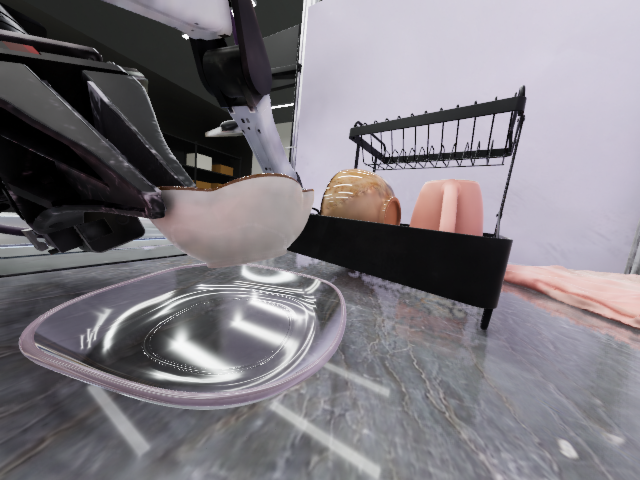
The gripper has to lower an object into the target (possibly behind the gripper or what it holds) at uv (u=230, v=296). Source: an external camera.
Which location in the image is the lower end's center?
(249, 259)

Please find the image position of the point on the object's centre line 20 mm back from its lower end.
(244, 230)

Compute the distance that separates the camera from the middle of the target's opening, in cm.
14.6 cm

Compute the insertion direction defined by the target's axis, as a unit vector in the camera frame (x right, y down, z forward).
[-0.10, 0.99, 0.13]

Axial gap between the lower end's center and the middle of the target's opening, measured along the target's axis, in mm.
20.8 mm

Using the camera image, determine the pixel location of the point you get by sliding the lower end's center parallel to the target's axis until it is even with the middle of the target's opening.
(247, 289)

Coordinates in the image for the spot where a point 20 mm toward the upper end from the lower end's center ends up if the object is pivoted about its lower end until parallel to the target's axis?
(251, 230)

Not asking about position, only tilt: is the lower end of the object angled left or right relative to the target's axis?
Right

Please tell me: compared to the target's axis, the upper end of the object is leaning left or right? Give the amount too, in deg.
12° left

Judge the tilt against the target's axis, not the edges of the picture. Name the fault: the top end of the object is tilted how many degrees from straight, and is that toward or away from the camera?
10 degrees away from the camera

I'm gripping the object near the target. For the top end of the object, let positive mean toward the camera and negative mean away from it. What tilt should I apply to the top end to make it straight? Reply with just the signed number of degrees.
10

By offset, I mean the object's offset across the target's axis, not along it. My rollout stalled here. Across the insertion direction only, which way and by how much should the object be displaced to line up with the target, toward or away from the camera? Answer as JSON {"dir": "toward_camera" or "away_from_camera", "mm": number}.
{"dir": "toward_camera", "mm": 10.1}

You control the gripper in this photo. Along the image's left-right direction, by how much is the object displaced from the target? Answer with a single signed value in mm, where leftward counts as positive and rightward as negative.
-10.0 mm
